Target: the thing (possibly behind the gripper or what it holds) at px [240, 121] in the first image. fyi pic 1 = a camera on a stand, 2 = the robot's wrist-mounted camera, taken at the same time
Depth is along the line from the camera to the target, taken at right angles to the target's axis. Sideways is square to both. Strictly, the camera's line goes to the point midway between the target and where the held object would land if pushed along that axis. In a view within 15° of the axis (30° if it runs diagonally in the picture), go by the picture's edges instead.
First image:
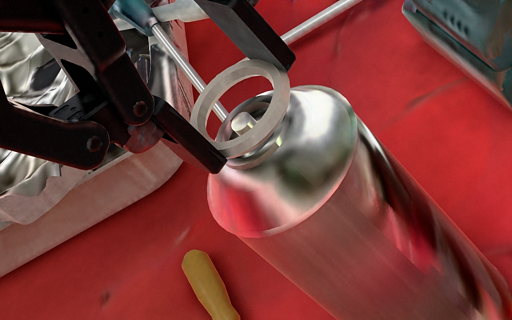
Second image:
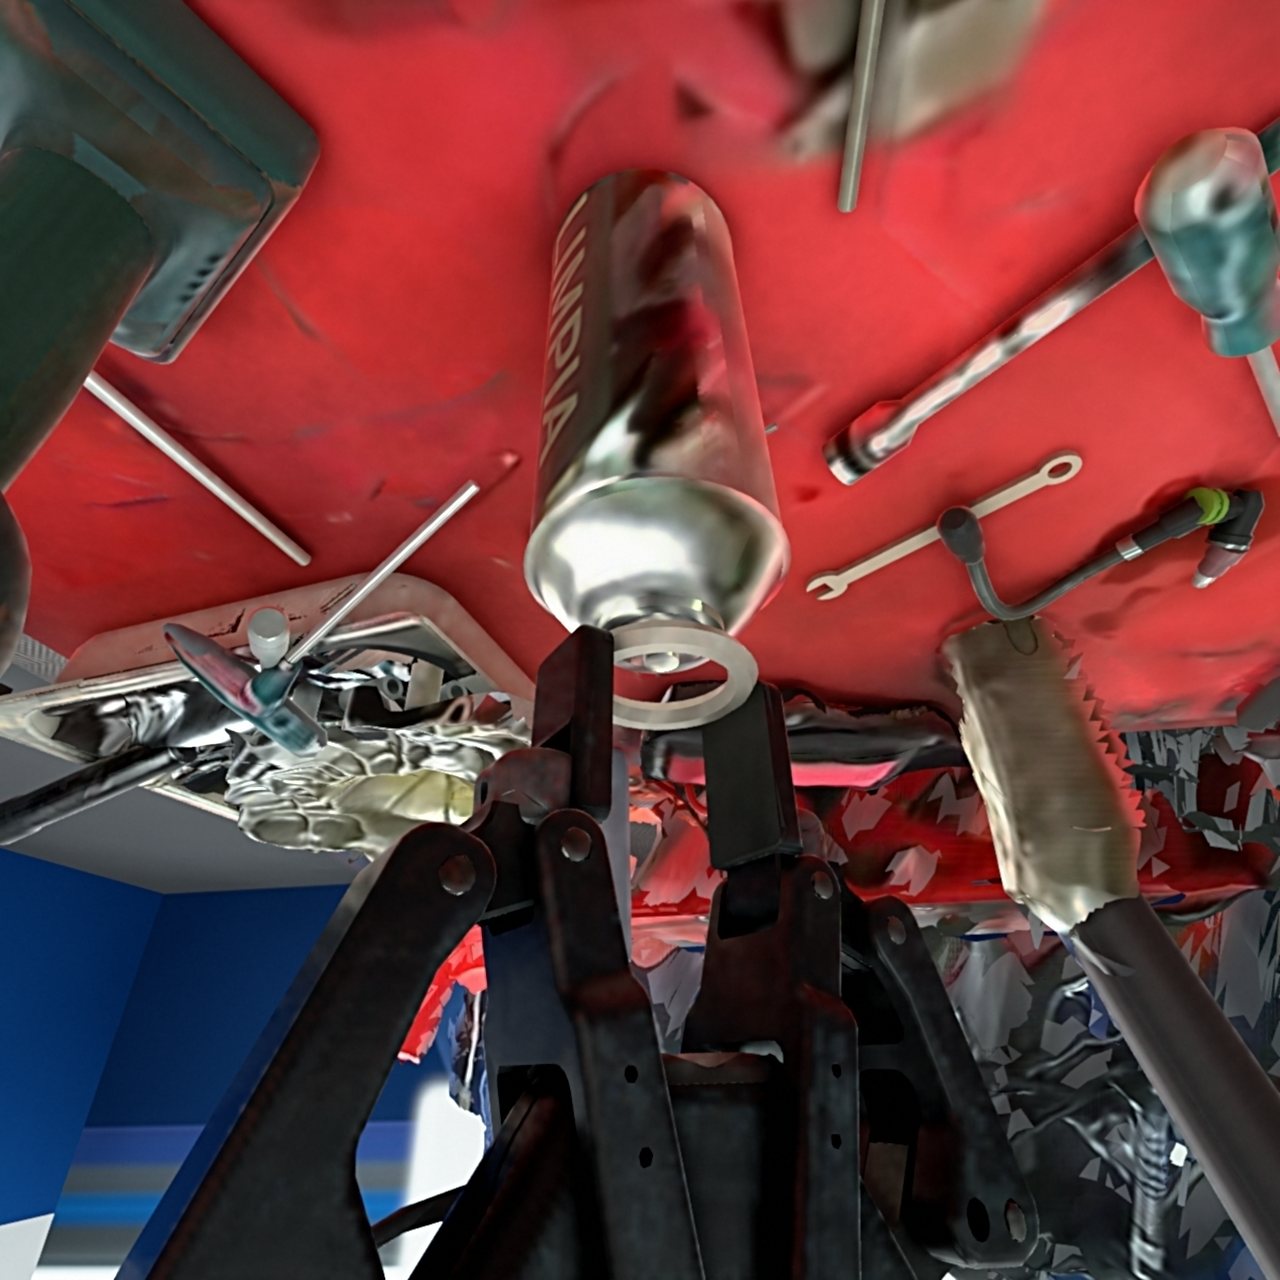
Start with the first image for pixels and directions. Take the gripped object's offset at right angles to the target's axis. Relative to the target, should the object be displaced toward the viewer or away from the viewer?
Away from the viewer
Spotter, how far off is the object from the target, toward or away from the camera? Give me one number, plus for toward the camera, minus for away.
+2.6 mm
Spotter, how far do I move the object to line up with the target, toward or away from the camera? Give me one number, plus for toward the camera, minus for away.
-2.6 mm
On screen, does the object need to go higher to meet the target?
No
